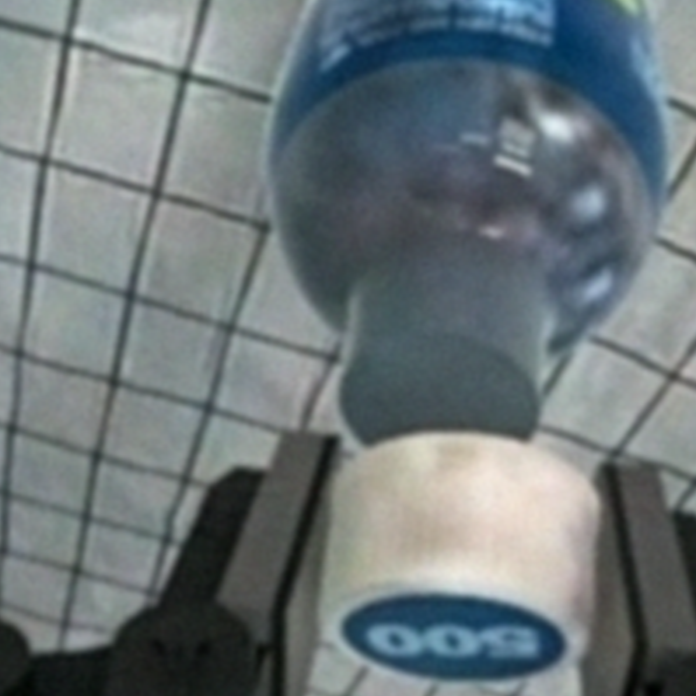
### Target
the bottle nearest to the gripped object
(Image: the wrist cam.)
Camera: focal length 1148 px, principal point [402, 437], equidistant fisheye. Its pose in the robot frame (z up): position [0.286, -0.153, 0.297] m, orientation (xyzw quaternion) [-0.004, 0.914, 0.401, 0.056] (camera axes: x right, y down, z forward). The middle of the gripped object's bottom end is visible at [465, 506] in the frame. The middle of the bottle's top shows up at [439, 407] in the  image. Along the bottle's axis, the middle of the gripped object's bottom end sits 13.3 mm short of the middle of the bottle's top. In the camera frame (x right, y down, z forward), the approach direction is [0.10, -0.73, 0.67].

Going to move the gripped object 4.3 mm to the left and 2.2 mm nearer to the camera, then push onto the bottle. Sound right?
No. Swing the gripped object's tail end 9.6° nearer to the camera, pivoting on its leading end. Then make that move, and push it straight on.
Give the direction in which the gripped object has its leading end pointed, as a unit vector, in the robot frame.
[0.00, -0.17, -0.99]
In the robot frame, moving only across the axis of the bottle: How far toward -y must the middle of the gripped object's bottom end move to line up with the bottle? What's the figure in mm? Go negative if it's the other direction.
+2.5
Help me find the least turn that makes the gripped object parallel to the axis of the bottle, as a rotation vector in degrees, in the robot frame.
[10, 0, 0]
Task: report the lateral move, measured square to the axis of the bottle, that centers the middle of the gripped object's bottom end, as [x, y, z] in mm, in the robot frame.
[4.1, -2.5, 0.0]
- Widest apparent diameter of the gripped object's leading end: 269 px
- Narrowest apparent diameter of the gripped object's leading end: 133 px
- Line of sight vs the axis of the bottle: 46.1°
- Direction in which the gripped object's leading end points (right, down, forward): [0.10, -0.84, 0.54]
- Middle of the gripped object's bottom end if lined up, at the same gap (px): [429, 490]
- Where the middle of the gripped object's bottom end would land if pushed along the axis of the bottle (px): [472, 423]
